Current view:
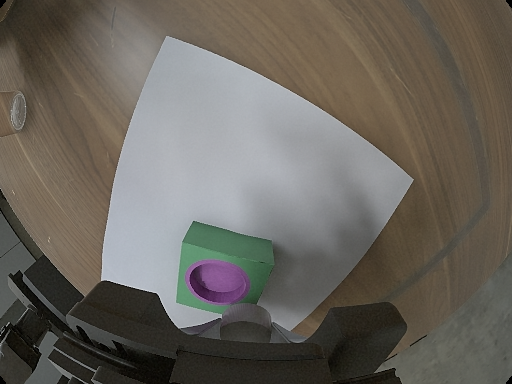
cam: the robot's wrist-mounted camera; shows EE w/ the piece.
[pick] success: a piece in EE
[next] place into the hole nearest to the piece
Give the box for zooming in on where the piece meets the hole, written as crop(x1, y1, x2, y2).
crop(130, 180, 330, 380)
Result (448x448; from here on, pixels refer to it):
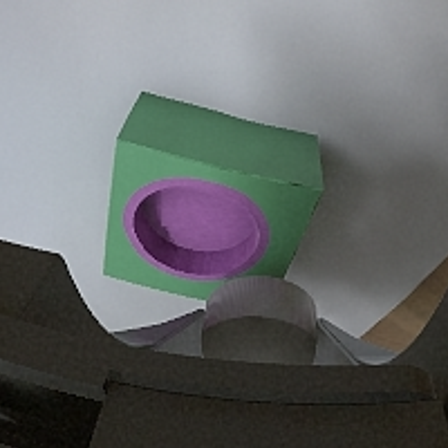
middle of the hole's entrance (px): (195, 234)
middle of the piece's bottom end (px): (263, 312)
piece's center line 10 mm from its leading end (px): (262, 335)
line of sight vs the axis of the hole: 46°
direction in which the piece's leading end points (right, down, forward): [0.01, -0.26, 0.96]
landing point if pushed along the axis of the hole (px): (264, 292)

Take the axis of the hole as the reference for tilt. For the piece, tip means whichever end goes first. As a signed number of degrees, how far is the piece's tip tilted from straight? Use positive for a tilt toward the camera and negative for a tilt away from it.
-5°

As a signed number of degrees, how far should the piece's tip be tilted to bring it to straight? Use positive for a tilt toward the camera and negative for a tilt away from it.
+5°

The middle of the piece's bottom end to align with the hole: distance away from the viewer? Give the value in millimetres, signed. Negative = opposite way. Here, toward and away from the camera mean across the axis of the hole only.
-26.3

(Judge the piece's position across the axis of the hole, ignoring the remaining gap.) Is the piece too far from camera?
Yes
